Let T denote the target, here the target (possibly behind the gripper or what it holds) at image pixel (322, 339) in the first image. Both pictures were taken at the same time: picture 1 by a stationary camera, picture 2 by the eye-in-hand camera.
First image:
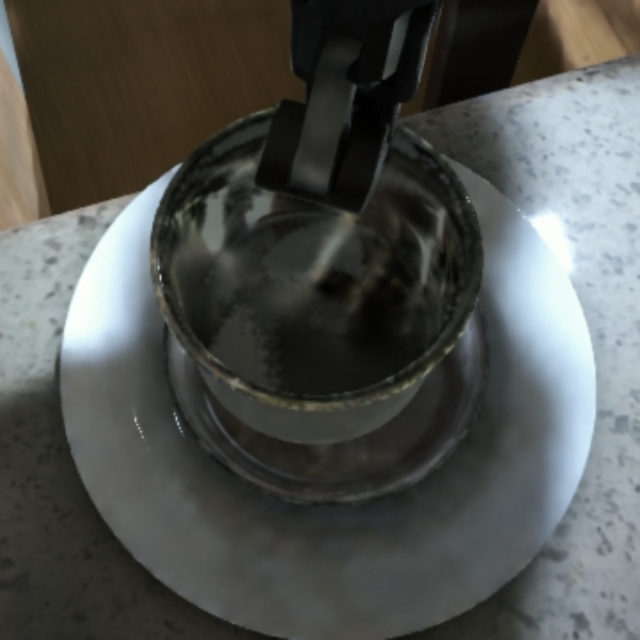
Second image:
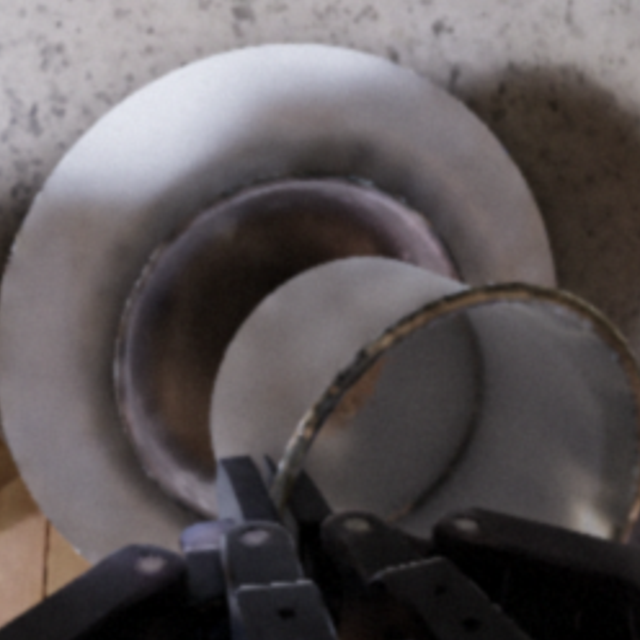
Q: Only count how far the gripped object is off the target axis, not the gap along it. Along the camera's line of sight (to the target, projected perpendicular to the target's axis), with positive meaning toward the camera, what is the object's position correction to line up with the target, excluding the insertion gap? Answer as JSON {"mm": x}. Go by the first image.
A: {"mm": -4.1}
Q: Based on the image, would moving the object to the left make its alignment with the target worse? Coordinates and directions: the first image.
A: Yes
